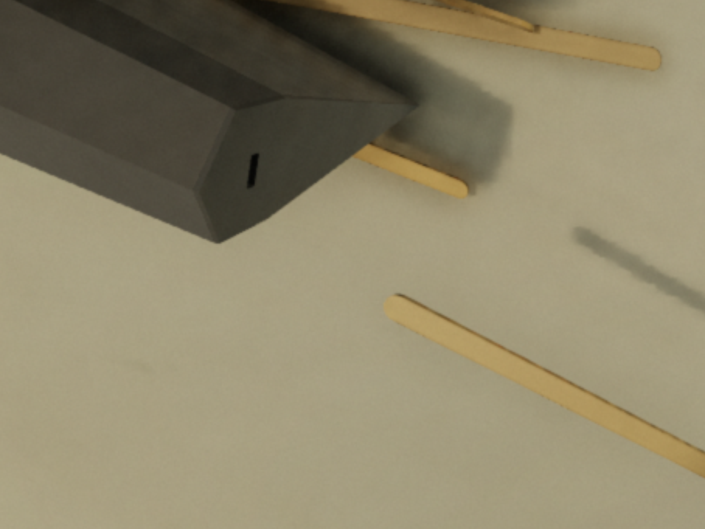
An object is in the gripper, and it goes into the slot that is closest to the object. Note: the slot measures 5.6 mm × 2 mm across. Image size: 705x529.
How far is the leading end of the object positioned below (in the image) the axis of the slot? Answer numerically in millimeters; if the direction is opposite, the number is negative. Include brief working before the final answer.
Leading end at (385, 301), slot at (252, 171)
Gap along the axis ≈ 22.1 mm
Pushed straight in, it lands at (229, 234)
Its miss has a component of 67.8 px down in the image
Scale that way ≈ 6.52 px/mm
Offset = 67.8 / 6.52 = 10.4 mm
So: 10.4
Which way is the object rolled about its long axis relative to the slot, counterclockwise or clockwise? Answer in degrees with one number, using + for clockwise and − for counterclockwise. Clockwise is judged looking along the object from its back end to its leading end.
9
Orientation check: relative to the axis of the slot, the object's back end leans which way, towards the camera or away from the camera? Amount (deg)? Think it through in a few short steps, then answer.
If it were straight, the object would be seen about 78° from end-on
It's seen about 75° from end-on
Its back end leans 78 - 75 = 3° towards the camera, so its leading end points away from the camera
So: towards, 3°
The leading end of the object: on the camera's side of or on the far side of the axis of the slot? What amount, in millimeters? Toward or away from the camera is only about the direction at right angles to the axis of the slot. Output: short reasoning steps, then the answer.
Leading end at (385, 301), slot at (252, 171)
Gap along the axis ≈ 22.1 mm
Pushed straight in, it lands at (229, 234)
Its miss has a component of 5.2 px away from the camera
Scale that way ≈ 3.38 px/mm
Offset = 5.2 / 3.38 = 1.5 mm
So: far side, 1.5 mm
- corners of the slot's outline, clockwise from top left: (251, 155), (259, 152), (254, 186), (246, 189)
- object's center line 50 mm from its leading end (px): (651, 437)
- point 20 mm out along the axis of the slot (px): (395, 237)
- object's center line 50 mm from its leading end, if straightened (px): (658, 417)
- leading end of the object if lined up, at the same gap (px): (409, 243)
